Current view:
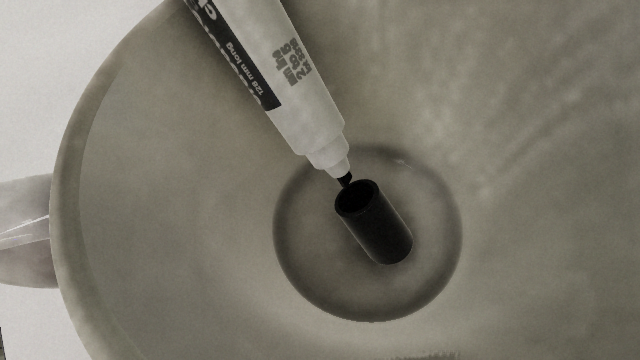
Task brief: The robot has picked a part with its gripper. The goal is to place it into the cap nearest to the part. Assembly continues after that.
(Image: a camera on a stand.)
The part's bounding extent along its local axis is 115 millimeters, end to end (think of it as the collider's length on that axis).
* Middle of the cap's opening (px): (355, 197)
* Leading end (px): (347, 184)
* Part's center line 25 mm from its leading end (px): (307, 121)
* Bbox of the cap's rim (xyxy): [338, 182, 374, 212]
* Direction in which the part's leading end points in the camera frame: [0.50, 0.70, 0.51]
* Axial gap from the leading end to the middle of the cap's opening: 6.4 mm
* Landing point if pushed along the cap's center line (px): (356, 197)

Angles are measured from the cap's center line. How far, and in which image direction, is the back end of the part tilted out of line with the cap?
2° to the right

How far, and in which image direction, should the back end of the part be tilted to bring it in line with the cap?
2° to the left

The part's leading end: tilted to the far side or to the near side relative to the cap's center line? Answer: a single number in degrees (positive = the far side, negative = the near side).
-3

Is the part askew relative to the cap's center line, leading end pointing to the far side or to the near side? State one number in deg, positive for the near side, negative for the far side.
+3

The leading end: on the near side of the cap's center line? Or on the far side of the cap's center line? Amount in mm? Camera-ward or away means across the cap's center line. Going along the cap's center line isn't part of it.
0.2 mm to the near side
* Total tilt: 3°
